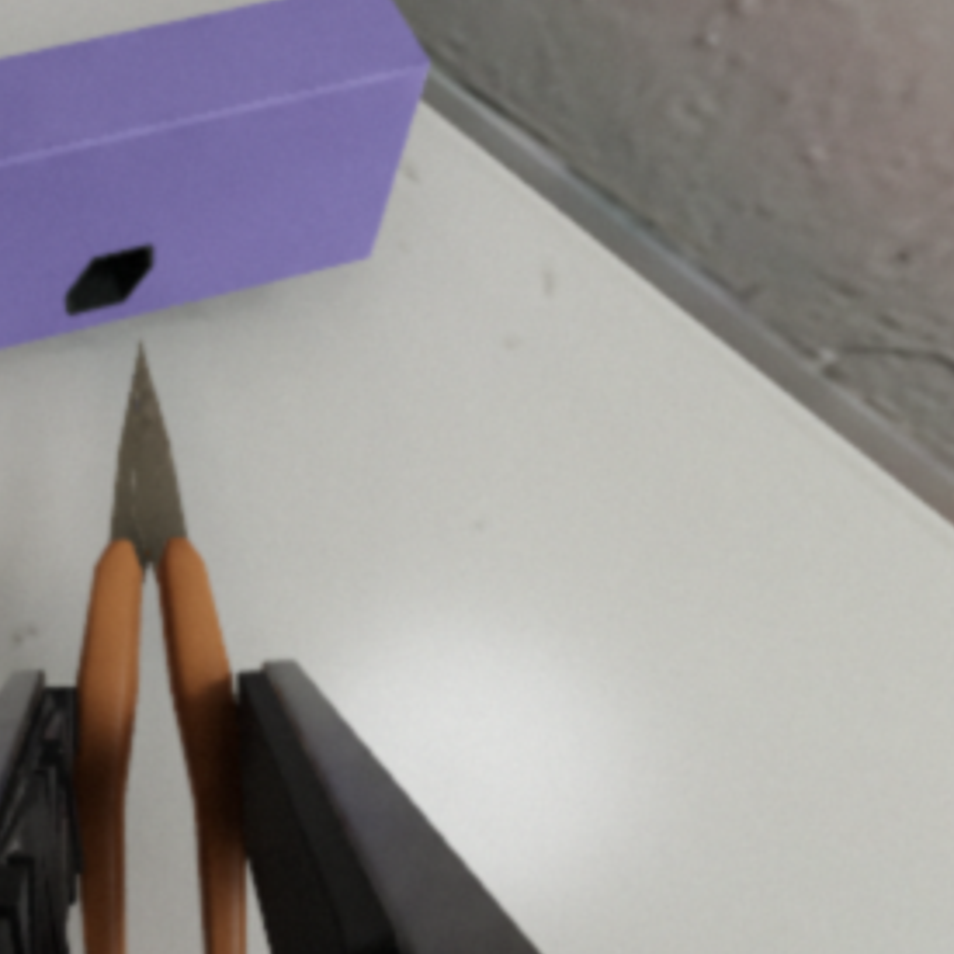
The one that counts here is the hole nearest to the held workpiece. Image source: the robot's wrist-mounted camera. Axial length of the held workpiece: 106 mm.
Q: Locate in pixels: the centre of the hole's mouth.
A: (109, 281)
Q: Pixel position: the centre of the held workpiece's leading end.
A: (139, 342)
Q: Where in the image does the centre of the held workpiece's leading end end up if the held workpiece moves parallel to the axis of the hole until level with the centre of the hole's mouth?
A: (112, 270)
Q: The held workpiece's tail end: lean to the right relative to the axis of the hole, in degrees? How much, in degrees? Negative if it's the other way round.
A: -17
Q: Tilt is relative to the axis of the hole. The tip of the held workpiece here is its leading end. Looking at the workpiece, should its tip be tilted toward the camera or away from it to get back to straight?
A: away
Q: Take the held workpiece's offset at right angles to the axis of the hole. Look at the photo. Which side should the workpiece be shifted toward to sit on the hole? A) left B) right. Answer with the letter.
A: A
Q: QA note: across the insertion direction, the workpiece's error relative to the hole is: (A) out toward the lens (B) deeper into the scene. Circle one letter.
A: A
